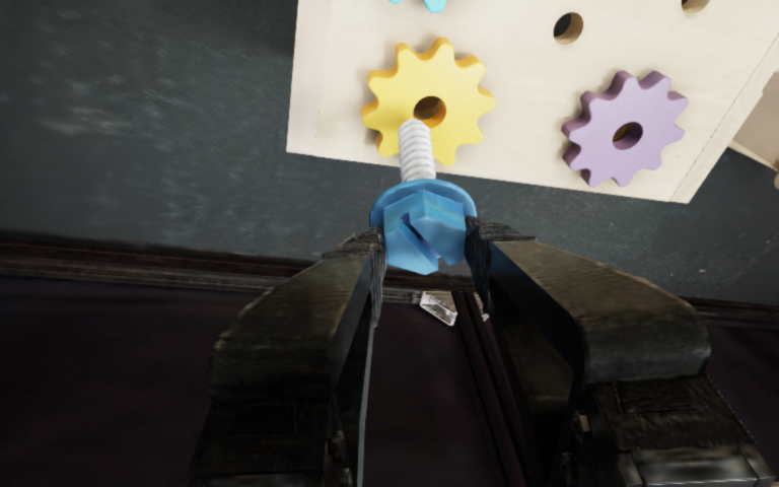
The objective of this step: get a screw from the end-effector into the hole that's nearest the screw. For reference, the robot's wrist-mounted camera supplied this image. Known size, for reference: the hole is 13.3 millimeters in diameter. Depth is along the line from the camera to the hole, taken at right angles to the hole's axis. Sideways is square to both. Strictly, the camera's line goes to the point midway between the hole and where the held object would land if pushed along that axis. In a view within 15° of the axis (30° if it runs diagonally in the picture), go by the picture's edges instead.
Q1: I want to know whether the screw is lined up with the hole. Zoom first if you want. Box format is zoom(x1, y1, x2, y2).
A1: zoom(350, 70, 490, 210)
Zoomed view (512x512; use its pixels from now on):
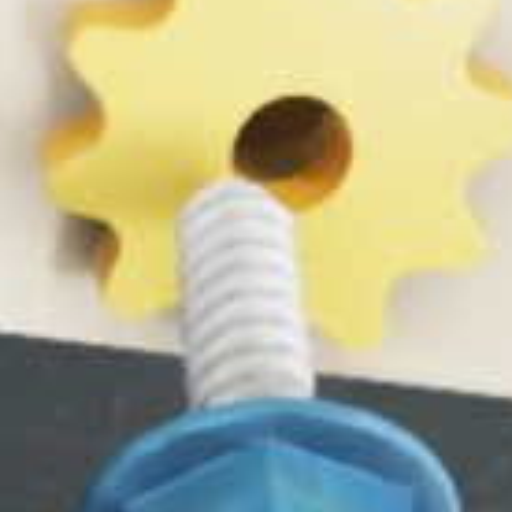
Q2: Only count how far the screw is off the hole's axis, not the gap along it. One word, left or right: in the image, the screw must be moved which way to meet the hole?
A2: right
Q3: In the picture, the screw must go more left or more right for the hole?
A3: More right
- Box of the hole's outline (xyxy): [231, 95, 352, 213]
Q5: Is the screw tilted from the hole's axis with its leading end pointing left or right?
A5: Right
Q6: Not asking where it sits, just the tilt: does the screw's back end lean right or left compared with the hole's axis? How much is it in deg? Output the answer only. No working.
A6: Left, 9°
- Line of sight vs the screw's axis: 36°
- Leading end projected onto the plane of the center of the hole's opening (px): (214, 184)
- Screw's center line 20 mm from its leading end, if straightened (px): (259, 309)
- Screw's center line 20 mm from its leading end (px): (239, 345)
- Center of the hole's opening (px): (292, 155)
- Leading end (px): (227, 221)
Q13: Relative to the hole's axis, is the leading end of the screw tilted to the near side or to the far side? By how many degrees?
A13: Near side, 9°
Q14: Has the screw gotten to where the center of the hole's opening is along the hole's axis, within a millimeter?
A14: No
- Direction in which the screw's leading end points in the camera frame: [-0.03, -0.76, 0.65]
